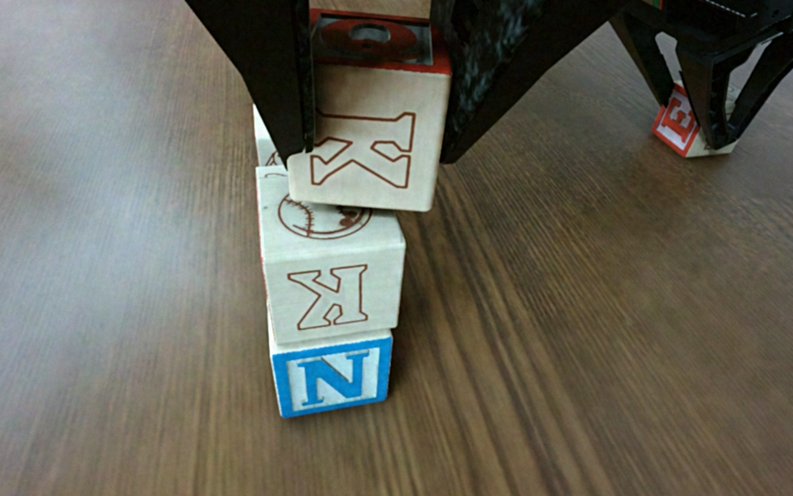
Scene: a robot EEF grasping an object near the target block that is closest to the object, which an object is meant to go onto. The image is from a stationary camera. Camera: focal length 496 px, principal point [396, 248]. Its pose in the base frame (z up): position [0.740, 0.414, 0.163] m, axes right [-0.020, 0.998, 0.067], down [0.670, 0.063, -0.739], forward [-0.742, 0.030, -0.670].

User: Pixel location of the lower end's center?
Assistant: [366, 169]
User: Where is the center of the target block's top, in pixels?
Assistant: [326, 206]
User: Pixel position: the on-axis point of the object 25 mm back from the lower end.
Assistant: [370, 61]
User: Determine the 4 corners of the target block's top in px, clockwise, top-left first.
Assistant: [254, 175], [378, 165], [407, 242], [259, 258]
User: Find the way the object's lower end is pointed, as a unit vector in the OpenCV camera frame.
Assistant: [-0.08, 0.75, 0.66]
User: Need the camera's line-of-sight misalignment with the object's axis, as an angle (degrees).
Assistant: 57°
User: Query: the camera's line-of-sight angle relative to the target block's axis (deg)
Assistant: 52°
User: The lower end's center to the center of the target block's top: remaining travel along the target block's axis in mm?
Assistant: 5.8 mm
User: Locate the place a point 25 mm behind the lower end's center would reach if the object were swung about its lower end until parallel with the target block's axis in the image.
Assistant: [369, 61]
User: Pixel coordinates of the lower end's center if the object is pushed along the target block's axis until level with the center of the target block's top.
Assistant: [365, 189]
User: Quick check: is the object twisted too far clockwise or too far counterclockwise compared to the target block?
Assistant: clockwise
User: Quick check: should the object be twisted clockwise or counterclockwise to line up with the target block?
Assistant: counterclockwise
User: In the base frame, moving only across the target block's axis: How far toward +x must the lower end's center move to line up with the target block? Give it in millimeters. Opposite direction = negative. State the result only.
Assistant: 7.5
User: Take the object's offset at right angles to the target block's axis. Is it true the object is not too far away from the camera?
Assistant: No
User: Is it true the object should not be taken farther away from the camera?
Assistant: Yes
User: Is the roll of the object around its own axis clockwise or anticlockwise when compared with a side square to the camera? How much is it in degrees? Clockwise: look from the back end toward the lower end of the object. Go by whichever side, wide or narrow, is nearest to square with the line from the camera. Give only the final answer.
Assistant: Clockwise, 3°
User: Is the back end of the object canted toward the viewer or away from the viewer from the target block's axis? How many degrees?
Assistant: Away, 1°
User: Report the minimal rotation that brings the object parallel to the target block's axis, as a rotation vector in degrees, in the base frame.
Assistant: [1, 1, 0]
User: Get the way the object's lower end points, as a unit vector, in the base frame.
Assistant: [0.01, -0.01, -1.00]
